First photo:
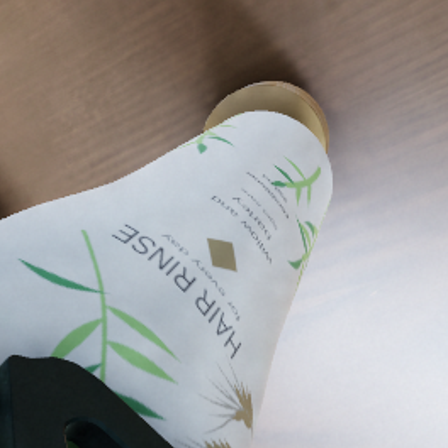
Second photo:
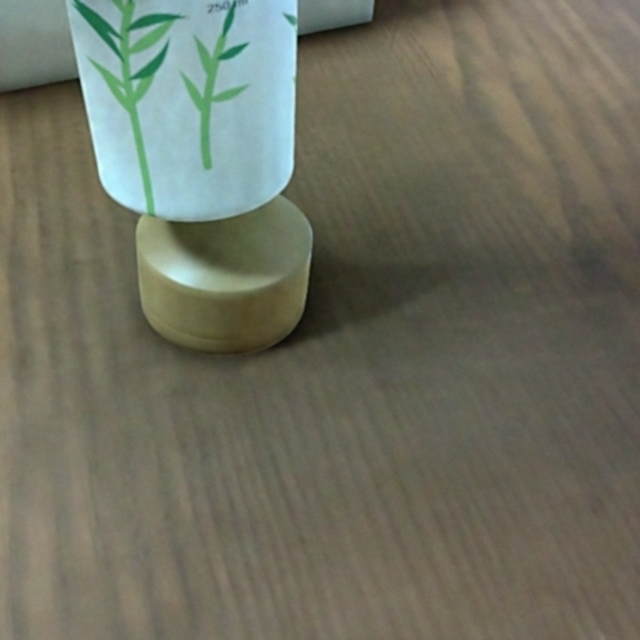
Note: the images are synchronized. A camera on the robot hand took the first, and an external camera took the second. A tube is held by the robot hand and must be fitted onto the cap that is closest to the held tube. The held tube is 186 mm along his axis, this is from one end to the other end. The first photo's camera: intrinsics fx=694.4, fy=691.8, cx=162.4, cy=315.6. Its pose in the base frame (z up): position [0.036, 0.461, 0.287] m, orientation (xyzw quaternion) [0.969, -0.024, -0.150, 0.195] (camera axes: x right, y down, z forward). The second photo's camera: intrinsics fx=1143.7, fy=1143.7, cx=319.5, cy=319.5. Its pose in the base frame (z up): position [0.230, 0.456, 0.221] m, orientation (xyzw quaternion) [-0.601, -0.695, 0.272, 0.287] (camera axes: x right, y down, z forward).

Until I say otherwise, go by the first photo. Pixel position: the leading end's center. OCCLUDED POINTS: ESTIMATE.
[262, 181]
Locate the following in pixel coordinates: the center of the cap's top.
[261, 151]
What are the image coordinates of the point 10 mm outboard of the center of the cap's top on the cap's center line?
[256, 156]
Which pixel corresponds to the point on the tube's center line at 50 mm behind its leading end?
[222, 231]
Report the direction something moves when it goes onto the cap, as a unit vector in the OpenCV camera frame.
[0.28, -0.38, 0.88]
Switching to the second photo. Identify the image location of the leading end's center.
[197, 171]
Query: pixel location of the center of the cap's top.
[224, 232]
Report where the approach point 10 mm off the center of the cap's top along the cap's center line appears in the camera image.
[225, 202]
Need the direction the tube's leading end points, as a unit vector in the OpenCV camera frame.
[-0.01, 0.78, 0.62]
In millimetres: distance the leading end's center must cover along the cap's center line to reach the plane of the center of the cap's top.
21.7 mm
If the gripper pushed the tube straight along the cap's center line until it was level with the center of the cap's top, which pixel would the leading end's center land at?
[197, 236]
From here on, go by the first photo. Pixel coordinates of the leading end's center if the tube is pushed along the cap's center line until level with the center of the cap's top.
[271, 169]
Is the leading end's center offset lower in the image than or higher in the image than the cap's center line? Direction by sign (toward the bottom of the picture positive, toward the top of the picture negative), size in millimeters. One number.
6.4
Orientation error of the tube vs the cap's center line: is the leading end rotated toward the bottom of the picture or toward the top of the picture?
up
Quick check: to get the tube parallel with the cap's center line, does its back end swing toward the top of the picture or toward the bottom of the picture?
up
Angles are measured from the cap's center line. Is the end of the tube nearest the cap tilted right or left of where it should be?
right
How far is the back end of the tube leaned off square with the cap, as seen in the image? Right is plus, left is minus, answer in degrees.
-4°
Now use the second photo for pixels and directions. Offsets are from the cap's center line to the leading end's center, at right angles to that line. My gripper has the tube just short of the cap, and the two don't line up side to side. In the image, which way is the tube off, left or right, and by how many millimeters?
Left, 7.3 mm
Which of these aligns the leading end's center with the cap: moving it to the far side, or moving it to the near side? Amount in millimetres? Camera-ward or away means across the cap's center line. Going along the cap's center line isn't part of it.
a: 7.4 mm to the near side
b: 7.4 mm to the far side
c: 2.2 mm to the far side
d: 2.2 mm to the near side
c
